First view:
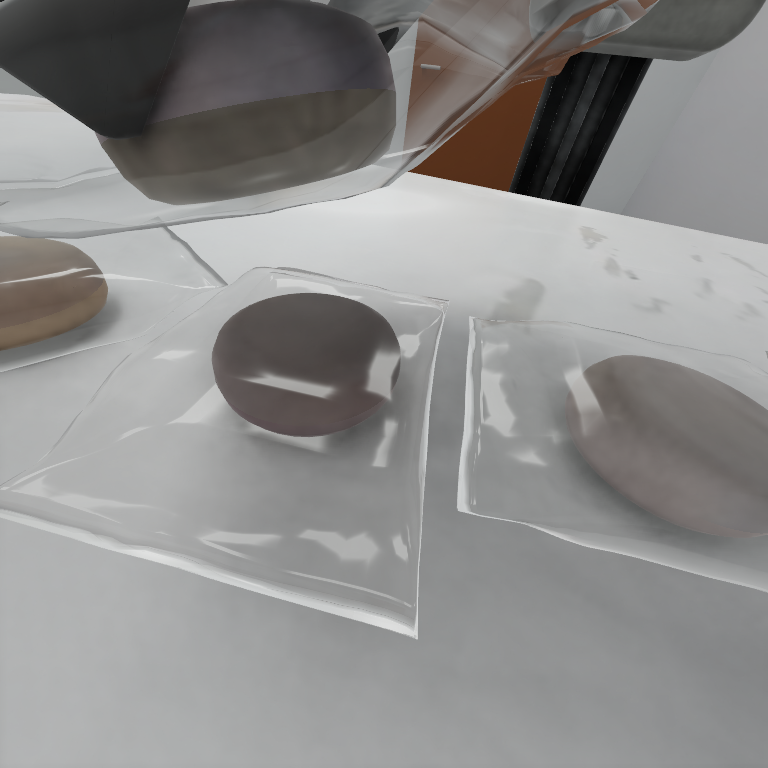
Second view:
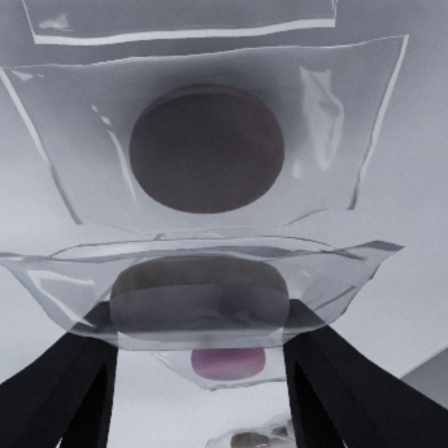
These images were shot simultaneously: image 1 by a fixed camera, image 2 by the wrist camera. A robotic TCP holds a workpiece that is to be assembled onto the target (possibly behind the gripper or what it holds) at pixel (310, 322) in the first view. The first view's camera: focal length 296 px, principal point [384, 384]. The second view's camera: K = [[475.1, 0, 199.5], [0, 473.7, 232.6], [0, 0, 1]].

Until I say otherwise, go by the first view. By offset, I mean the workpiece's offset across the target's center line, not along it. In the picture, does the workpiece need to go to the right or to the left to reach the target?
It needs to go to the right.
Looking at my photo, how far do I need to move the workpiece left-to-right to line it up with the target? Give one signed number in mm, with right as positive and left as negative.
+3 mm
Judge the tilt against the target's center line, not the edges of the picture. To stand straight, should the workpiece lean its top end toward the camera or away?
toward
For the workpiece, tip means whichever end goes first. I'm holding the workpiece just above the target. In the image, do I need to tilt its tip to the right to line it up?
No
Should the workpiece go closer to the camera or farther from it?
Closer
